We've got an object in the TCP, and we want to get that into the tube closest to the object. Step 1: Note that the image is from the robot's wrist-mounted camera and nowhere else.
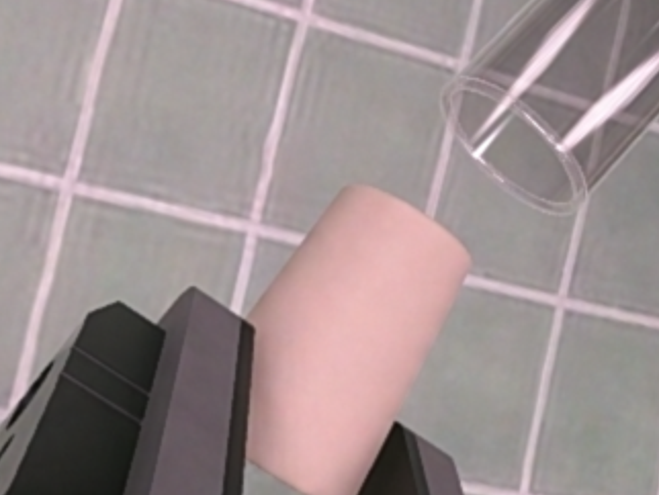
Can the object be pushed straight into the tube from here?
No. Swing the object's tail end 11° left, pivoting on its leading end. Shift the object 2.3 mm right and 2.9 mm away from the camera. Then guide it straight in.
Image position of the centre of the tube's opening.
[506, 152]
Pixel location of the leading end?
[408, 224]
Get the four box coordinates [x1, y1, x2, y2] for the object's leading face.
[343, 180, 475, 266]
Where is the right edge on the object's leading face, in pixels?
[472, 265]
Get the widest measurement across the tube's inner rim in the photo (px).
159
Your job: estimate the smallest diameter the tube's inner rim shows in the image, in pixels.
61
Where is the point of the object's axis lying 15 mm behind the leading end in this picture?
[330, 350]
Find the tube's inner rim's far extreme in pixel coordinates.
[486, 172]
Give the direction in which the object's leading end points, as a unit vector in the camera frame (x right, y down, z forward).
[0.52, -0.83, 0.22]
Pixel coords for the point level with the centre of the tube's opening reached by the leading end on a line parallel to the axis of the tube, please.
[498, 129]
